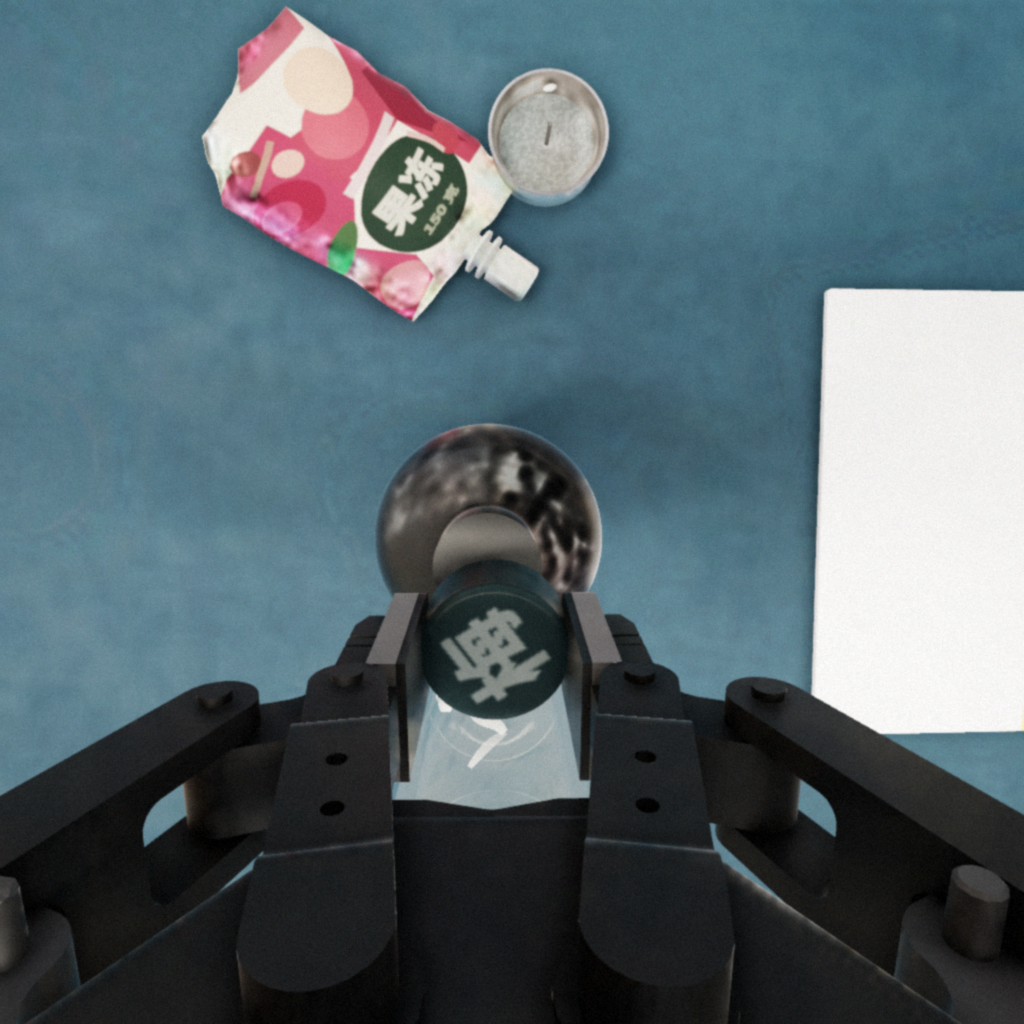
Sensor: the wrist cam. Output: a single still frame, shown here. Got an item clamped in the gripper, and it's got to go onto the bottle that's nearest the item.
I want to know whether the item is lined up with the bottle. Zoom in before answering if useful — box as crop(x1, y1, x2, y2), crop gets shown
crop(310, 420, 640, 750)
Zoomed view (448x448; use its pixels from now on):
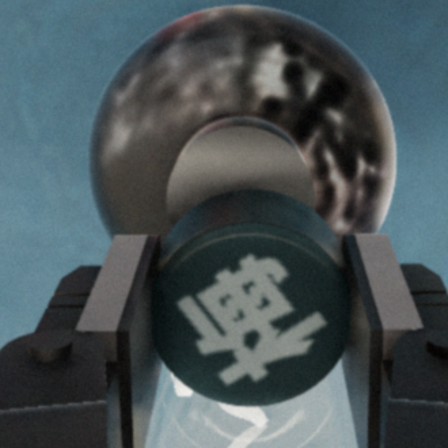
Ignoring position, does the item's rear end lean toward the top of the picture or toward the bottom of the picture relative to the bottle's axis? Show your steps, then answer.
Leading end at (251, 276)
10 mm back along its center line: (251, 305)
If it were straight, that would be at (252, 292)
The difference has a component of 13.0 px toward the bottom of the picture
At about 6.57 px/mm, that's 13.0 / 6.57 = 2.0 mm
Its rear end leans asin(2.0 / 10) = 12° that way, so its leading end points toward the top of the picture
Answer: Down
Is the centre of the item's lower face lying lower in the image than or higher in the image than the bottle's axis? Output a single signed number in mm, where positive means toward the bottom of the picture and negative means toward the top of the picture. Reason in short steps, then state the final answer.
Leading end at (251, 276), bottle at (240, 200)
Gap along the axis ≈ 4.3 mm
Pushed straight on, it lands at (251, 269)
Its miss has a component of 69.6 px toward the bottom of the picture
Scale that way ≈ 6.07 px/mm
Offset = 69.6 / 6.07 = 11.5 mm
Answer: 11.5
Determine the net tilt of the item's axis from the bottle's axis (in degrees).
11
